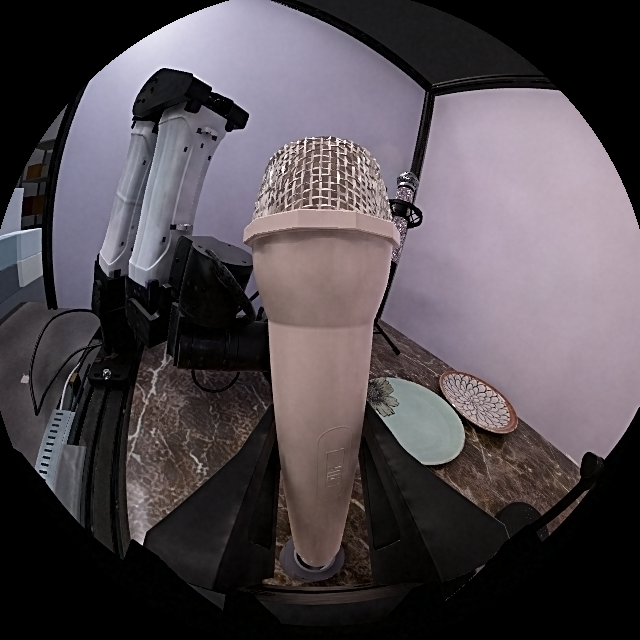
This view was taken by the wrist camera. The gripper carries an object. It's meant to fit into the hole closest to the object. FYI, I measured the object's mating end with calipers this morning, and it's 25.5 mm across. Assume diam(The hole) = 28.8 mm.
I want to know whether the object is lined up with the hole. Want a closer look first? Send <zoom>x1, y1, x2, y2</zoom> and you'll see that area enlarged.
<zoom>280, 490, 410, 620</zoom>
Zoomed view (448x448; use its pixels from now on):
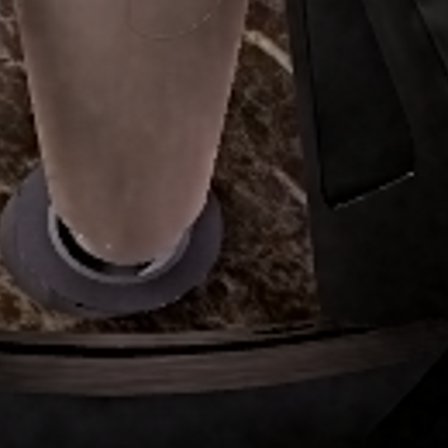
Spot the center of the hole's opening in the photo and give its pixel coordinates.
(120, 222)
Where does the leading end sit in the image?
(127, 219)
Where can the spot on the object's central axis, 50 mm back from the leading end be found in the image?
(129, 125)
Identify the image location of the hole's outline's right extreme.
(183, 224)
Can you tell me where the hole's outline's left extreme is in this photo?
(56, 218)
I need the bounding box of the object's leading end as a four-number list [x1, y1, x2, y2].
[68, 175, 185, 265]
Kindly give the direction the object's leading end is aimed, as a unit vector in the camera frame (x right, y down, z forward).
[-0.01, 0.99, 0.16]
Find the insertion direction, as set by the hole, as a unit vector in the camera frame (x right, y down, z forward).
[-0.24, 0.90, 0.36]
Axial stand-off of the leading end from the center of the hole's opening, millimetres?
Unclear from this far: probably 0 to 19 mm. A closer look would settle it.
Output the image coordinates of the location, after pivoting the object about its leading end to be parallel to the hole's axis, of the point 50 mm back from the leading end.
(194, 176)
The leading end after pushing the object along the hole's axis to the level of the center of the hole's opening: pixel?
(120, 223)
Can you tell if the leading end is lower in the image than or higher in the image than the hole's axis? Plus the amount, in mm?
lower, 0.2 mm
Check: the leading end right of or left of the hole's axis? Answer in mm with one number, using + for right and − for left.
0.0
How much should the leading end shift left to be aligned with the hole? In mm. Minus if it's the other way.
0.0
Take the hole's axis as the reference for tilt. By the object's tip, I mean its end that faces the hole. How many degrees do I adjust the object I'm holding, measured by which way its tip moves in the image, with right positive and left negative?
-12°
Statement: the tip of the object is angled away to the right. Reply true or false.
true
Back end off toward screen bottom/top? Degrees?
Toward screen top, 12°
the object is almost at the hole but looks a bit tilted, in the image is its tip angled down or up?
its tip is angled down.
